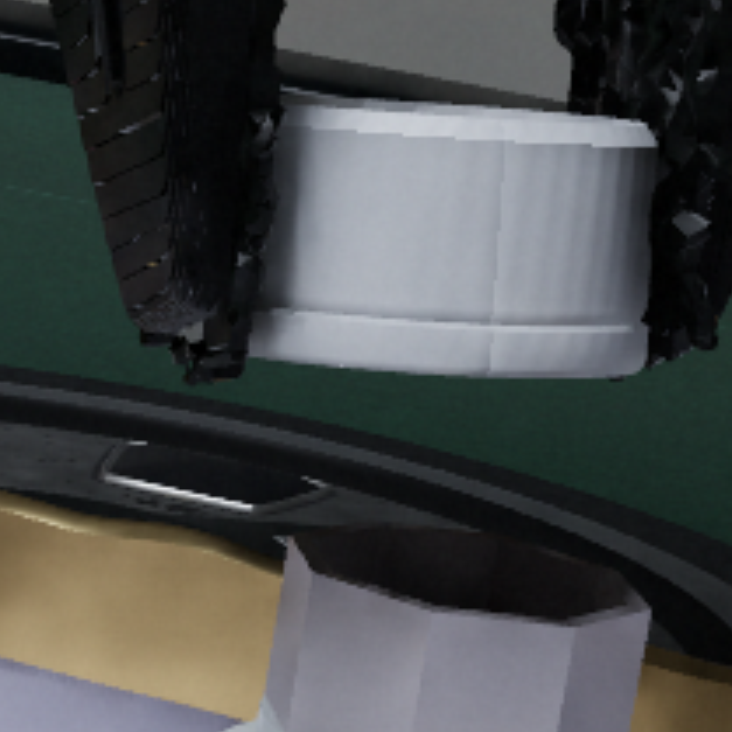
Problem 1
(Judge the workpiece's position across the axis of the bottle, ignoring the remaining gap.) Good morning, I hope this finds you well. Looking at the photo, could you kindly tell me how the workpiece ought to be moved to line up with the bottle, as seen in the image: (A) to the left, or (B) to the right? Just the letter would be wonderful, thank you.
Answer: B
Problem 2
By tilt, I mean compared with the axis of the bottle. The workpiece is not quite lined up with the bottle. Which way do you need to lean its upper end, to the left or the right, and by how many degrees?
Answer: To the right, 5.4°
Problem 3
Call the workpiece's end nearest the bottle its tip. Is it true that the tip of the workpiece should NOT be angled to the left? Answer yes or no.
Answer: no
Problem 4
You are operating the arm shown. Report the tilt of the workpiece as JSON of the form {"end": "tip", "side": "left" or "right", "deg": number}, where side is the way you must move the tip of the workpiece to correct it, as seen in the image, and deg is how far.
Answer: {"end": "tip", "side": "left", "deg": 5.4}
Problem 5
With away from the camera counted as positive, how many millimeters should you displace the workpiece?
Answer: 7 mm
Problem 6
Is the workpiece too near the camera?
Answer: Yes
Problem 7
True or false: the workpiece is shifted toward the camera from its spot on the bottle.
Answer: True
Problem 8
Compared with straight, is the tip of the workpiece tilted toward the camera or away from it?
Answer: The tip is tilted 6.1° toward the camera.
